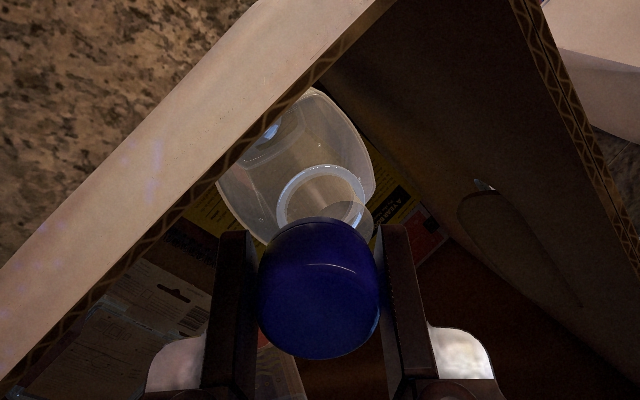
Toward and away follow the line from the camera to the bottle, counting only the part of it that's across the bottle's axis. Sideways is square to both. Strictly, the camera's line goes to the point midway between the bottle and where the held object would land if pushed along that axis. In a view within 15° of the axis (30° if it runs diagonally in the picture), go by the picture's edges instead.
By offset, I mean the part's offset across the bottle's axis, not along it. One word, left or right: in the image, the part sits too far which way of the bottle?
left
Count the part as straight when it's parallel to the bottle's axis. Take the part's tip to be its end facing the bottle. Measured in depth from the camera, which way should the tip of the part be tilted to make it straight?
Toward the camera
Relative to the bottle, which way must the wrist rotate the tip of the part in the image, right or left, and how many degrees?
Left, 15 degrees
